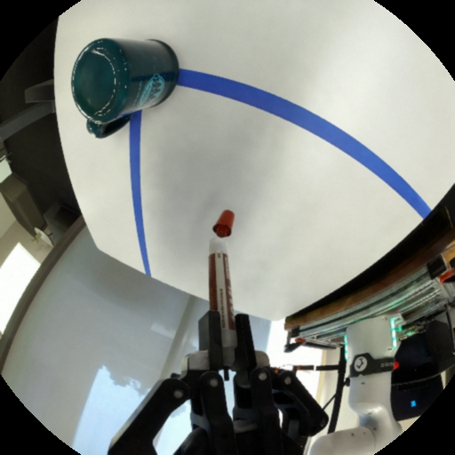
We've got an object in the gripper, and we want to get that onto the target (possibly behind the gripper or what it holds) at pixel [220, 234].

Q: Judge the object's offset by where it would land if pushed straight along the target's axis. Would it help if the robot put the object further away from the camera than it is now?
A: No

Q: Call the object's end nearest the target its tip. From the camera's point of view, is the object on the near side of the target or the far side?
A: The far side.

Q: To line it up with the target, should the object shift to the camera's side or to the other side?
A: the camera's side

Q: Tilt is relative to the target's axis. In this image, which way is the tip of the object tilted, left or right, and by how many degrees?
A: Left, 17.4 degrees

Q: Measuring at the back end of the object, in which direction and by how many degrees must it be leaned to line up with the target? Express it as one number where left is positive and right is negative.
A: +17.4°

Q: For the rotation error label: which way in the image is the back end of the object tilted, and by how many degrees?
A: Right, 17.4°

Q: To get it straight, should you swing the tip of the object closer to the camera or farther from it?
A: closer

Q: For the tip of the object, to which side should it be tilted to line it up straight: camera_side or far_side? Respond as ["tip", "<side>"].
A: ["tip", "camera_side"]

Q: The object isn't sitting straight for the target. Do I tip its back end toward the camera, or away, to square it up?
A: Away
